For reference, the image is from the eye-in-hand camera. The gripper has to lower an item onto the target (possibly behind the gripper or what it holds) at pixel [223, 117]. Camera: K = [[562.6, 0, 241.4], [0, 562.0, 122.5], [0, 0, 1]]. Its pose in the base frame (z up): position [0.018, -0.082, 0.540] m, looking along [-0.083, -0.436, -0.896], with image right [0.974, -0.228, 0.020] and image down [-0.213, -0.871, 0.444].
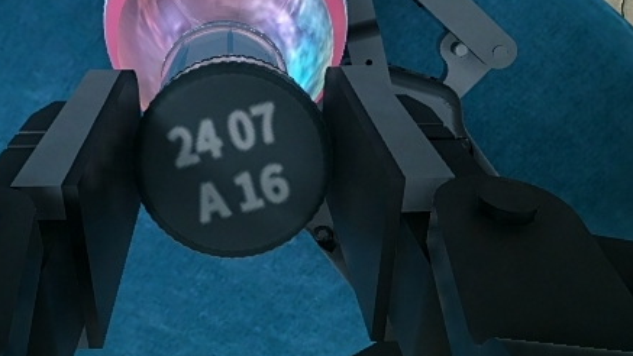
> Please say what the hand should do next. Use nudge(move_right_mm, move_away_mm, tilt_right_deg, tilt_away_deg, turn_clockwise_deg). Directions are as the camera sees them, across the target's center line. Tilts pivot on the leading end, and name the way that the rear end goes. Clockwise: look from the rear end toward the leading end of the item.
nudge(-1.6, -2.0, 0, 18, 0)

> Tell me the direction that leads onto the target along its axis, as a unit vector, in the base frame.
[0.00, 0.00, -1.00]

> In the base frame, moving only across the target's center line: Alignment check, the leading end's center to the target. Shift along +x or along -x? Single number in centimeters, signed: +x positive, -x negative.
-0.11

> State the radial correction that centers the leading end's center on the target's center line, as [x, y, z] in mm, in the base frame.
[-1.1, 2.4, 0.0]

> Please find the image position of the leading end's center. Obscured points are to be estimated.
(232, 141)

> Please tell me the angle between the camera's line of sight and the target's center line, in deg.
26

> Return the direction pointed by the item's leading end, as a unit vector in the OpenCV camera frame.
[-0.02, -0.15, 0.99]

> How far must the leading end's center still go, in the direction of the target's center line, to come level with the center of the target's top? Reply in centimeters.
0.56 cm

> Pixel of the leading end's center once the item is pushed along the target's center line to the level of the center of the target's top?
(232, 127)
